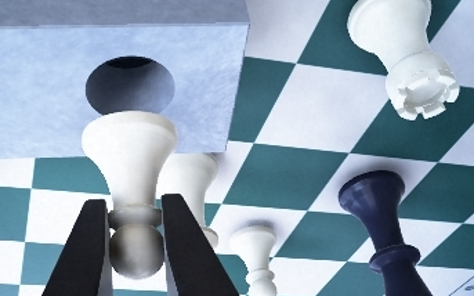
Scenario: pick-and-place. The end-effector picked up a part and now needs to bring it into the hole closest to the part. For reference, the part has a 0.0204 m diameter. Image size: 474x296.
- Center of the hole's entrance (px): (130, 90)
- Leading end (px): (129, 132)
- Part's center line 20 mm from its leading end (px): (135, 219)
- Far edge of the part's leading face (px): (131, 153)
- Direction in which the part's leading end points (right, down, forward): [-0.07, -0.91, 0.40]
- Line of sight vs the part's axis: 62°
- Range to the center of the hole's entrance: 14.8 cm
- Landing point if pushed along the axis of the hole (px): (126, 77)
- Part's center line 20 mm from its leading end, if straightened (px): (134, 208)

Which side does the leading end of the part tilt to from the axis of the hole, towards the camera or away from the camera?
Towards

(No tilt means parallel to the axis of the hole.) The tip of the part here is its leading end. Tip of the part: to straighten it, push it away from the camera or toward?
Away

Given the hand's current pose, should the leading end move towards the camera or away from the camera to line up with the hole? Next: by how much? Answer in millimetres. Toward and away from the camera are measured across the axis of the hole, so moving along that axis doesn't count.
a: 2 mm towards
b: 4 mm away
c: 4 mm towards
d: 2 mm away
b

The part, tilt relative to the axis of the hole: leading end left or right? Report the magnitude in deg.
0°
